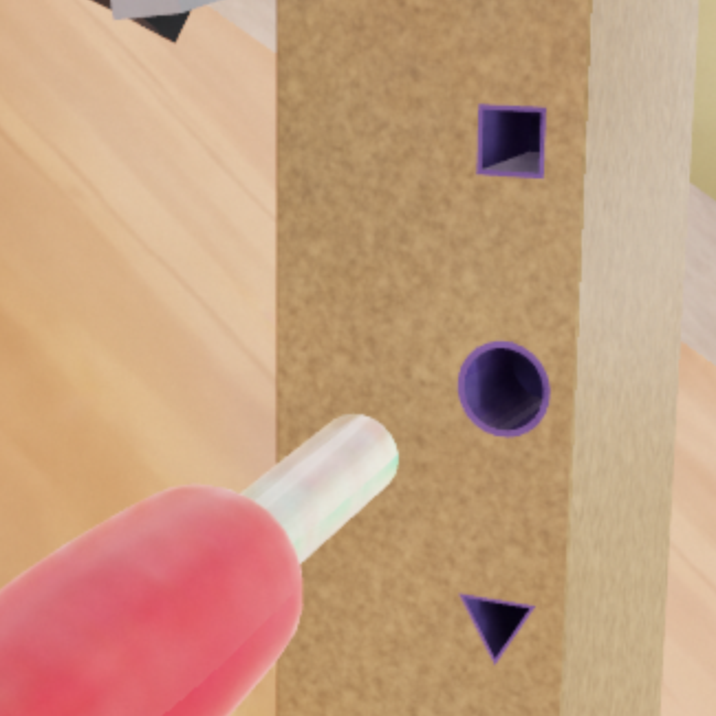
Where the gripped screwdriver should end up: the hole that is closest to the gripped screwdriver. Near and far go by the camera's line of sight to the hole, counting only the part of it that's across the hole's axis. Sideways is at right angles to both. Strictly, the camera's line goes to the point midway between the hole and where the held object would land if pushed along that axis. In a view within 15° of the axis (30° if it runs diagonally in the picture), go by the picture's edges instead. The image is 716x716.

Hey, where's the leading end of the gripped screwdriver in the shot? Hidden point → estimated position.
[359, 453]
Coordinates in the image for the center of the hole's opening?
[503, 389]
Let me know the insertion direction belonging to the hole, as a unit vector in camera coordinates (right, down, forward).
[0.50, -0.25, 0.83]
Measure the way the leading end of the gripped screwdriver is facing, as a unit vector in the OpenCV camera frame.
[0.44, -0.29, 0.85]
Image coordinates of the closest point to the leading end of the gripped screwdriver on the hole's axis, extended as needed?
[369, 473]
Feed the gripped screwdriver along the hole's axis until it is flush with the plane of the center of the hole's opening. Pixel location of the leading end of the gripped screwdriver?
[494, 371]
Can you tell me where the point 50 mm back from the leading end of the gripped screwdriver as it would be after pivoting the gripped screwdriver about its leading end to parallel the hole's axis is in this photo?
[75, 625]
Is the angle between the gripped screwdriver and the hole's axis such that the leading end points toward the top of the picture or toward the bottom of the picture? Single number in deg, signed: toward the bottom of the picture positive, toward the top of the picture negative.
-4
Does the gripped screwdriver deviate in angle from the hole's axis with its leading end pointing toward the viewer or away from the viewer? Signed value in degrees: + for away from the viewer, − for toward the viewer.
2
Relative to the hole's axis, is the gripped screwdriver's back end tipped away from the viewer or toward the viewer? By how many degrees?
Toward, 2°
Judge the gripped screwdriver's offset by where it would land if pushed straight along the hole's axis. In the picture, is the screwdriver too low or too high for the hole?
It's too high in the picture.
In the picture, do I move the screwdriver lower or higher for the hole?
Move it lower in the picture.
